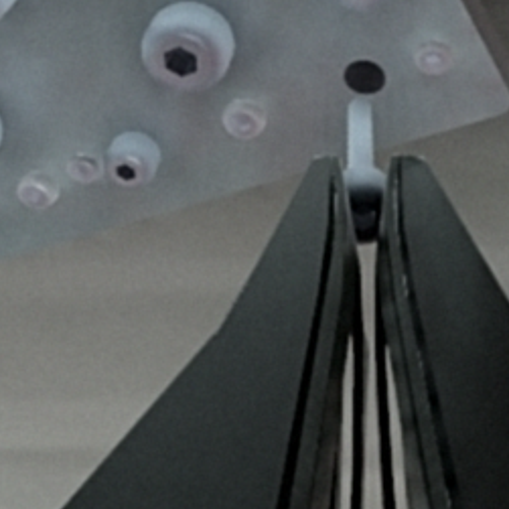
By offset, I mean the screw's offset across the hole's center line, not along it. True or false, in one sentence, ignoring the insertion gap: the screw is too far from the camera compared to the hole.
True, it is too far from the camera.

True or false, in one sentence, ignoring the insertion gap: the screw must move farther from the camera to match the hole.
False, it must not move farther from the camera.

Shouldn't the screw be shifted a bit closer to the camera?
Yes

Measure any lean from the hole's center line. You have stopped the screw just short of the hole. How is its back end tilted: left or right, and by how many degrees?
Right, 6°

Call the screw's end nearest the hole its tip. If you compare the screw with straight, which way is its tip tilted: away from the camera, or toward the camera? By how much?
Away from the camera, 14 degrees
